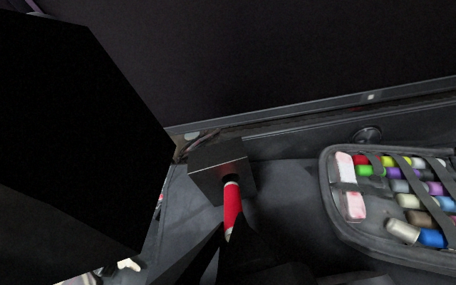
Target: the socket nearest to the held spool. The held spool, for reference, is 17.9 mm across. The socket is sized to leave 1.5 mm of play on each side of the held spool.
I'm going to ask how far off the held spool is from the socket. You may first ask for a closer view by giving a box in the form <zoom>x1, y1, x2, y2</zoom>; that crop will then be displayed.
<zoom>170, 150, 270, 250</zoom>
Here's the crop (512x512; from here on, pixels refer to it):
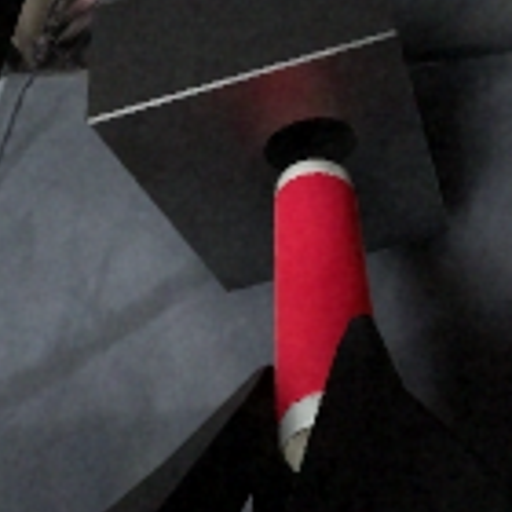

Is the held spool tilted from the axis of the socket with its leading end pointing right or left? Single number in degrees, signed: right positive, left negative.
4

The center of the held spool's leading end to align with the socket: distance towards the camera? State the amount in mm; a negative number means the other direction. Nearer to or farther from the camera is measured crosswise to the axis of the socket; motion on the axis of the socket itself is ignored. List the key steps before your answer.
Leading end at [314, 187], socket at [311, 146]
Gap along the axis ≈ 5.1 mm
Pushed straight in, it lands at [310, 167]
Its miss has a component of 20.5 px away from the camera
Scale that way ≈ 2.47 px/mm
Offset = 20.5 / 2.47 = 8.3 mm
So: 8.3

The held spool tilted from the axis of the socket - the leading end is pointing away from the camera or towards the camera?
Away
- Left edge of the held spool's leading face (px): [276, 192]
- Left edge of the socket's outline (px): [264, 155]
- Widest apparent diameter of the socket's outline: 95 px
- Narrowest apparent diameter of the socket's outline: 54 px
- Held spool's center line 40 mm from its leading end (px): [326, 350]
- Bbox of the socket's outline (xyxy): [263, 117, 357, 173]
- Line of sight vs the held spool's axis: 43 degrees
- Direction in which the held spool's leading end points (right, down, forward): [-0.03, -0.45, 0.89]
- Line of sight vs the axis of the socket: 57 degrees
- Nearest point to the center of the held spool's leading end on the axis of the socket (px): [314, 166]
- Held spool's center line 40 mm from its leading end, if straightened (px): [350, 379]
